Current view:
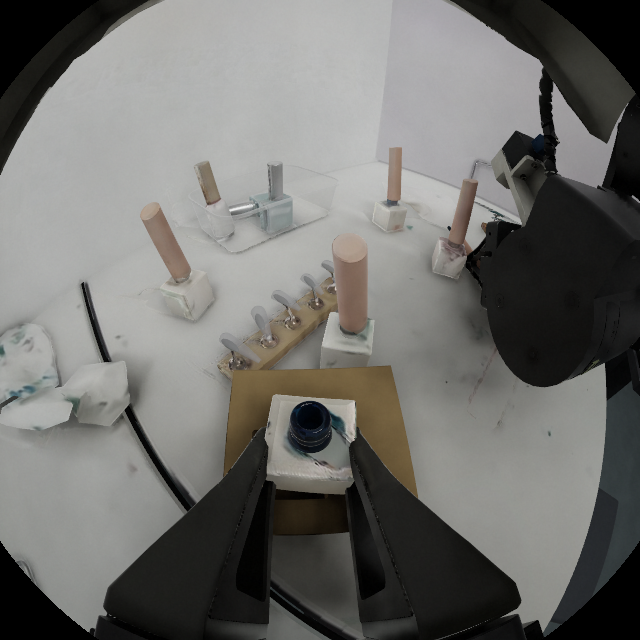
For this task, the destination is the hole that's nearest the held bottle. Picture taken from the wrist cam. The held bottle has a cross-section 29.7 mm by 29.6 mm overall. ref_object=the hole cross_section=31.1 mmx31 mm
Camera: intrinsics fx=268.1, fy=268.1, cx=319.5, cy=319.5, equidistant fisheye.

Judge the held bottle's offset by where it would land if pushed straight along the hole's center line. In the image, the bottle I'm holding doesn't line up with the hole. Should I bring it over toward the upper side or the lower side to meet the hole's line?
lower
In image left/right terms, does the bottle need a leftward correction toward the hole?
Yes
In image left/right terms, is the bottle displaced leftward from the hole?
No
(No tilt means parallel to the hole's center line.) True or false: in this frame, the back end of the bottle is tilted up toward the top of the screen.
True
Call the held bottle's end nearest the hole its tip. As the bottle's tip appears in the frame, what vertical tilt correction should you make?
Tip tilted up
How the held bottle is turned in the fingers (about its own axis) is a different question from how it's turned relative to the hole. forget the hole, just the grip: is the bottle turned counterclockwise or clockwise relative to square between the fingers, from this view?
clockwise
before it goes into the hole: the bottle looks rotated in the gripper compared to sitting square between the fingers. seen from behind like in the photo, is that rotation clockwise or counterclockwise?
clockwise
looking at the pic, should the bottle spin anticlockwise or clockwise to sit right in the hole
anticlockwise
